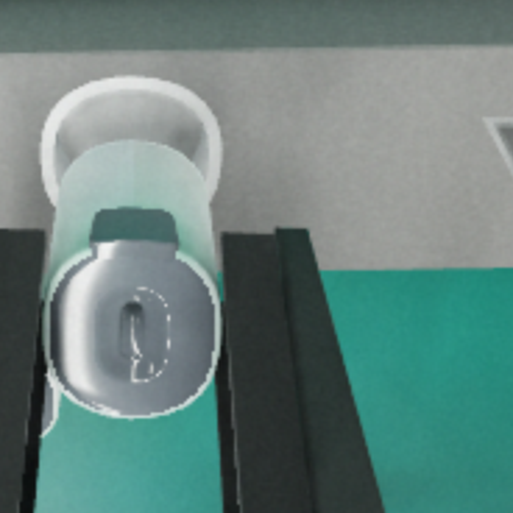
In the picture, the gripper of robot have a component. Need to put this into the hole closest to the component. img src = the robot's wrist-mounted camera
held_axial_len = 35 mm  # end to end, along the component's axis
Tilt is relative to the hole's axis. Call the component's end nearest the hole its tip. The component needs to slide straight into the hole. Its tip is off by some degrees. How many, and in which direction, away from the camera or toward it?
12 degrees, away from the camera.
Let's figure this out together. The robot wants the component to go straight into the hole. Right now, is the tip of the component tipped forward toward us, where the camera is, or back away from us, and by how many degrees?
Back away from us, 12 degrees.
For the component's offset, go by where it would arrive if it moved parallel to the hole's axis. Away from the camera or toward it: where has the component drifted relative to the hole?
Away from it
